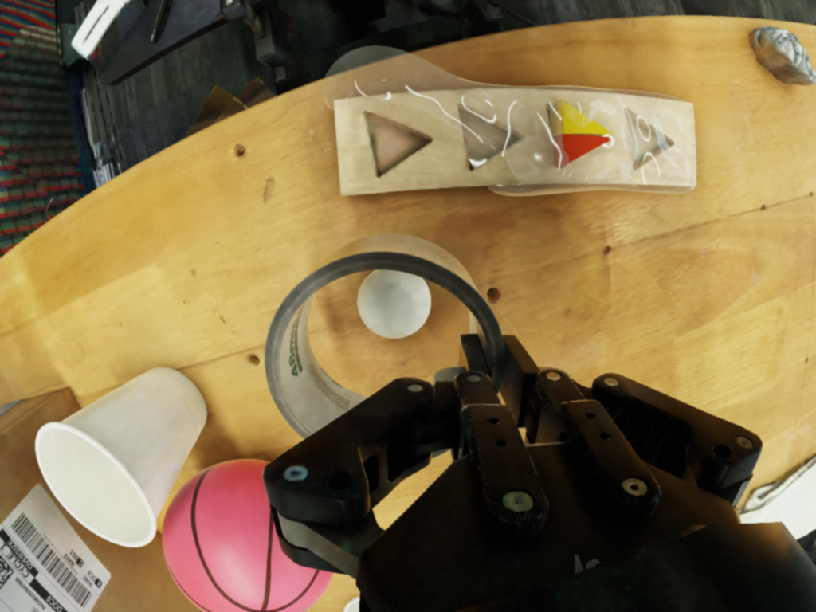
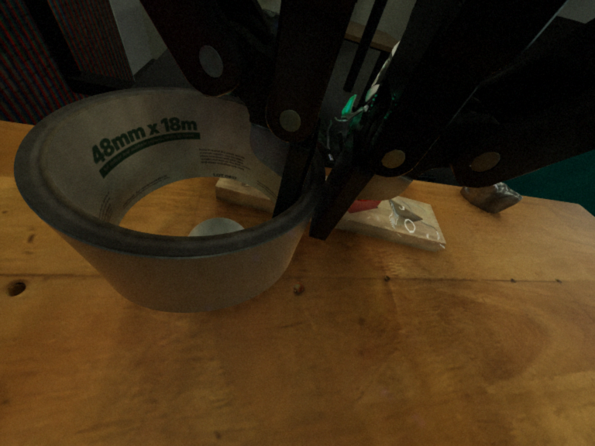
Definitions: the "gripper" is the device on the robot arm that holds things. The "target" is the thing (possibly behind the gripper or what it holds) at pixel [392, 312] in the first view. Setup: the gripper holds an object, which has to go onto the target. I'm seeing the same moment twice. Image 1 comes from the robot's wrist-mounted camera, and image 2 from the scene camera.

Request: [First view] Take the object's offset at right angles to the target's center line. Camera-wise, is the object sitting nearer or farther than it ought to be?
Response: farther
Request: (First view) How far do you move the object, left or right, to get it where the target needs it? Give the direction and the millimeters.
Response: 1.6 mm right
